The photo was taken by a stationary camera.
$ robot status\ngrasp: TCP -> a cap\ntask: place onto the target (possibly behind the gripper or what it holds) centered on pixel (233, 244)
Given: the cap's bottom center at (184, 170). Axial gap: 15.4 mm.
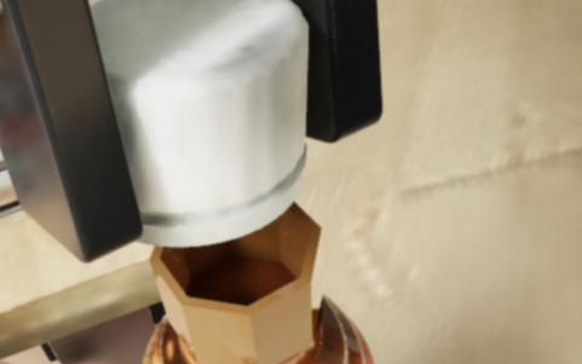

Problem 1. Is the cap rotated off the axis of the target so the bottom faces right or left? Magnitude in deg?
Left, 7°
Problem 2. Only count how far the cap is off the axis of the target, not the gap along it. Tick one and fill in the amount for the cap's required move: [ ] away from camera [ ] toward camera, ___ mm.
Toward camera, 1.1 mm
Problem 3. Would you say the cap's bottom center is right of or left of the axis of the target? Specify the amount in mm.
Left, 4.6 mm
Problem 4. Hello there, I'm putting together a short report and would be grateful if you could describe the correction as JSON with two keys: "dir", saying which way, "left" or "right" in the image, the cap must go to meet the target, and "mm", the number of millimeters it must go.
{"dir": "right", "mm": 4.6}
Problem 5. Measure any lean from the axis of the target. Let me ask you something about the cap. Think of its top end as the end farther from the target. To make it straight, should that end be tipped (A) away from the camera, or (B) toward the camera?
B
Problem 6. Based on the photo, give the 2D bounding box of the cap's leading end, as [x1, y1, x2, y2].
[71, 109, 304, 249]
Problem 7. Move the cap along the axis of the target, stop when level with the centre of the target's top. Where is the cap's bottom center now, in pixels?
(200, 244)
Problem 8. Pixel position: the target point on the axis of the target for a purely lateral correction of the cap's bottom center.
(221, 169)
